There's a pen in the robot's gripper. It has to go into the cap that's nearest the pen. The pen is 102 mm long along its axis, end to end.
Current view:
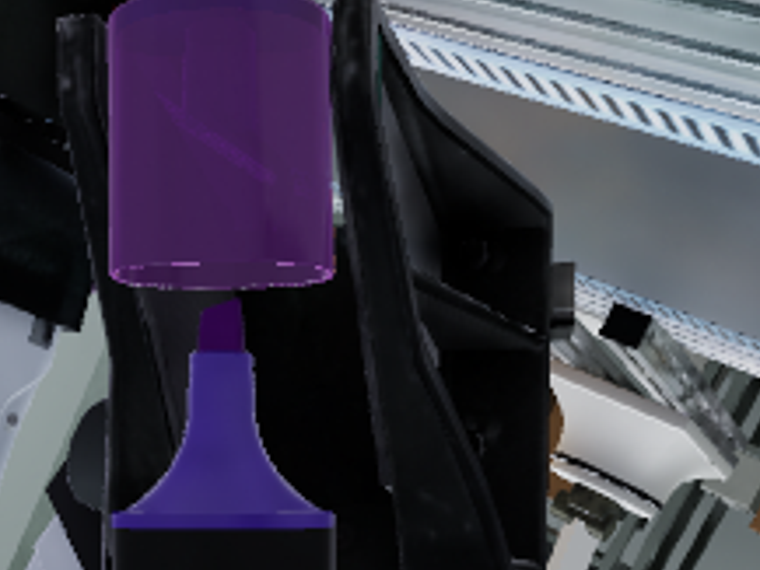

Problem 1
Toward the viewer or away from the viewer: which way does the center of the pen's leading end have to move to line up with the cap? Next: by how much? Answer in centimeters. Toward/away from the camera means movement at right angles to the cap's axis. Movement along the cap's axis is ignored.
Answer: Can't tell exactly from this view: somewhere between 0.6 cm toward and 0.4 cm away. I'd look again from closer, or from another side.

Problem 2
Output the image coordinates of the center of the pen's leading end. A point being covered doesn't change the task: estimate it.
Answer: x=221, y=298

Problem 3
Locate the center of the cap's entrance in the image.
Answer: x=221, y=276

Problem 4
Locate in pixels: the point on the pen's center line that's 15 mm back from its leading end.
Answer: x=222, y=423

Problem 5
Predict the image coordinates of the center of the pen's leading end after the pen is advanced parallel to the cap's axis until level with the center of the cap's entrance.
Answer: x=221, y=278

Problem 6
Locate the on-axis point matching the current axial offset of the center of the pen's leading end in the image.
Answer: x=222, y=296

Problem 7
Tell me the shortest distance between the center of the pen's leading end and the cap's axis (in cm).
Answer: 0.2 cm
